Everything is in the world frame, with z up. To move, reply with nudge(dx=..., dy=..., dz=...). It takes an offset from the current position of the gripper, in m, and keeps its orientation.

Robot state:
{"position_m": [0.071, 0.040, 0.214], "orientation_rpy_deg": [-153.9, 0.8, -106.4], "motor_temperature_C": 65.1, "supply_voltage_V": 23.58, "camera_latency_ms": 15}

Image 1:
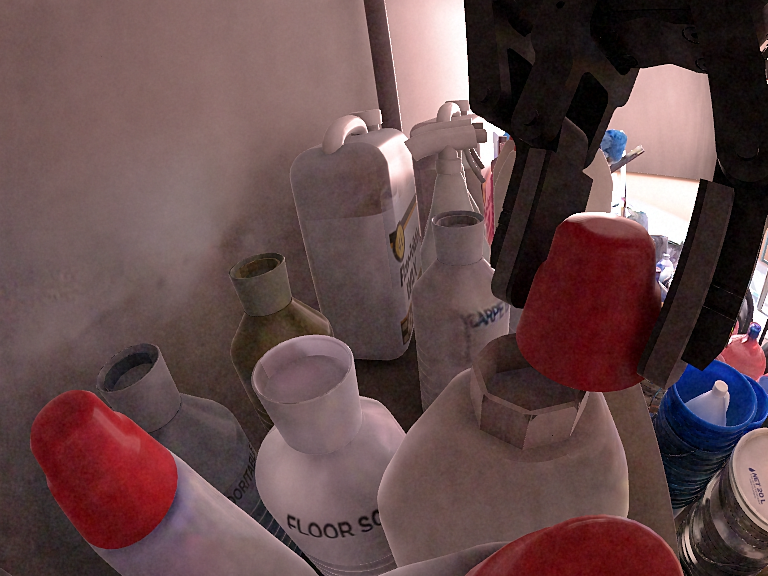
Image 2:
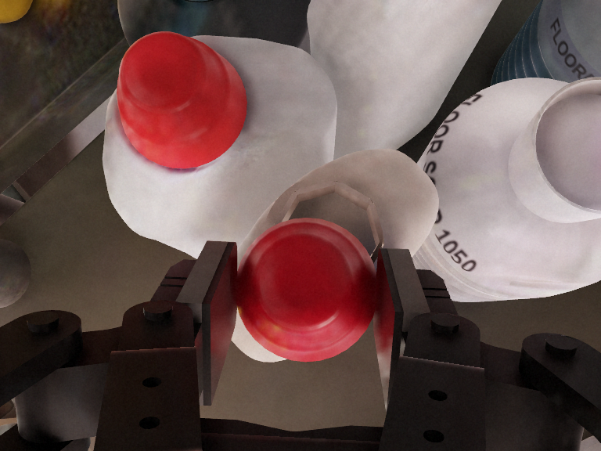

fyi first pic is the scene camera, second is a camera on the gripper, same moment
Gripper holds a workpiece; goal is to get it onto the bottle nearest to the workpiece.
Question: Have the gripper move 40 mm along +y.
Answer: nudge(dx=0.000, dy=0.040, dz=0.000)
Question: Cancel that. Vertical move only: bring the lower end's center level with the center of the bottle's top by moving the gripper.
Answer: nudge(dx=0.000, dy=0.000, dz=-0.003)
